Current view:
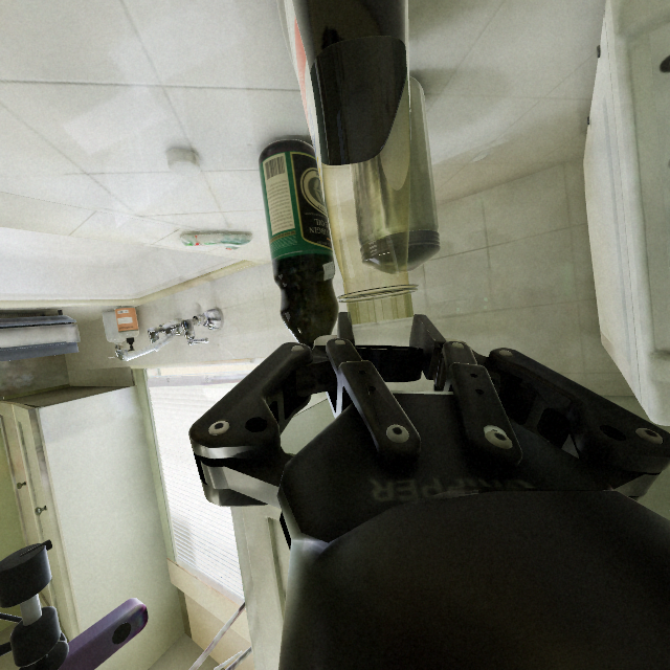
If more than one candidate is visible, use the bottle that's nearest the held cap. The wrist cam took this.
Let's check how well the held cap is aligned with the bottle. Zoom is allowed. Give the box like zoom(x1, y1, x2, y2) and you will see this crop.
zoom(320, 280, 450, 410)
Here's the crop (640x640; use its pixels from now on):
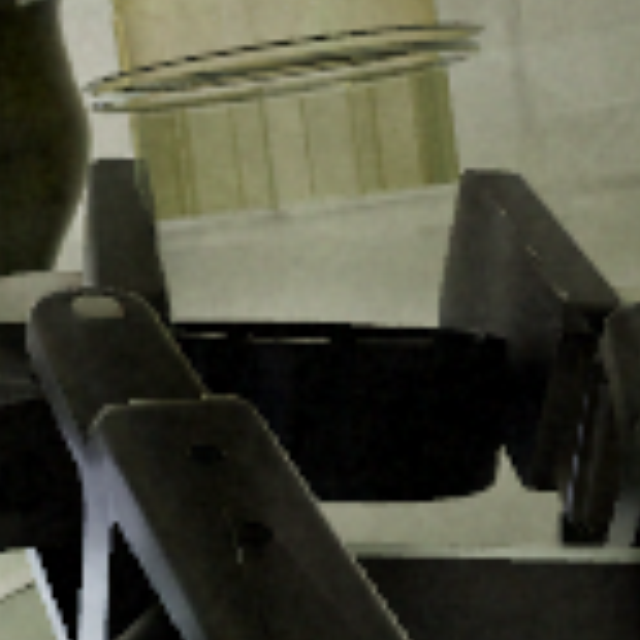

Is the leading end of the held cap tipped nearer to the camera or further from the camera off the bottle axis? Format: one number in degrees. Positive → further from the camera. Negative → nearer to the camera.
+3

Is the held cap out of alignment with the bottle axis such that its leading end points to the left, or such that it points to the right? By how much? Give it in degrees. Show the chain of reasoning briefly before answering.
Leading end at (316, 329)
10 mm back along its center line: (313, 418)
If it were straight, that would be at (328, 417)
The difference has a component of 14.9 px to the left
At about 9.16 px/mm, that's 14.9 / 9.16 = 1.6 mm
Its tail end leans asin(1.6 / 10) = 9° that way, so its leading end points to the right
Answer: Right, 9°

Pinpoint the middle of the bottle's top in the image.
(296, 203)

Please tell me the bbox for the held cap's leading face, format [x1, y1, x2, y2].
[132, 318, 508, 343]

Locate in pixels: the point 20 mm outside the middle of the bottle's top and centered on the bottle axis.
(320, 381)

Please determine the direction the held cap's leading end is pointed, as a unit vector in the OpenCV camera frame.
[0.03, -1.00, -0.02]

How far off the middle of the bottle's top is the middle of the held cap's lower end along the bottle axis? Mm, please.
14.2 mm

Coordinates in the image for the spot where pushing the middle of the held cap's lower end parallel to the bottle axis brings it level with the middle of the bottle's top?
(299, 202)

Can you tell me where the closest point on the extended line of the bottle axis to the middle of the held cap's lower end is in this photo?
(313, 329)
